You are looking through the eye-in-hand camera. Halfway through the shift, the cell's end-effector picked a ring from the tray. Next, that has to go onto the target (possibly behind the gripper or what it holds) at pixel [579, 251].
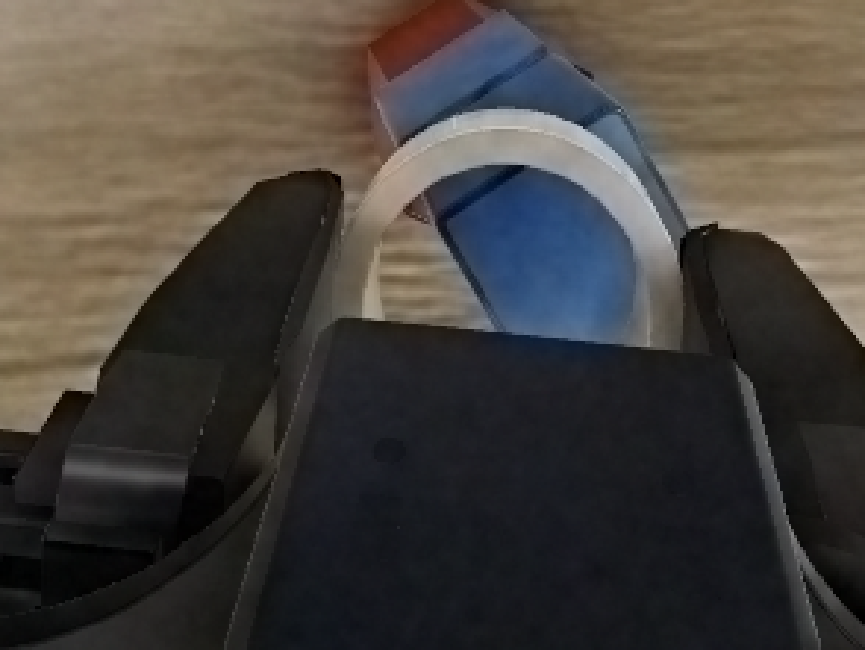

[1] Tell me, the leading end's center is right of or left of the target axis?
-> Left

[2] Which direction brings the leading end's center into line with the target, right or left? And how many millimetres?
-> 12 mm right

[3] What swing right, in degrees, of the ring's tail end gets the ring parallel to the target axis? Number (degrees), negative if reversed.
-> 14

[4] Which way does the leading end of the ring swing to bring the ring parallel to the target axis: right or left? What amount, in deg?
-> 14 degrees left

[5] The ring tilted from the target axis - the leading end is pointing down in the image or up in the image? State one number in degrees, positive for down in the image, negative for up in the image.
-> 7
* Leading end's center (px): (506, 273)
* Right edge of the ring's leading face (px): (668, 269)
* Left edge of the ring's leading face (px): (344, 276)
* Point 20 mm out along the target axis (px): (631, 317)
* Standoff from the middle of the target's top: 6 mm
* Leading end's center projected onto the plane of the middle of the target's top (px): (494, 253)
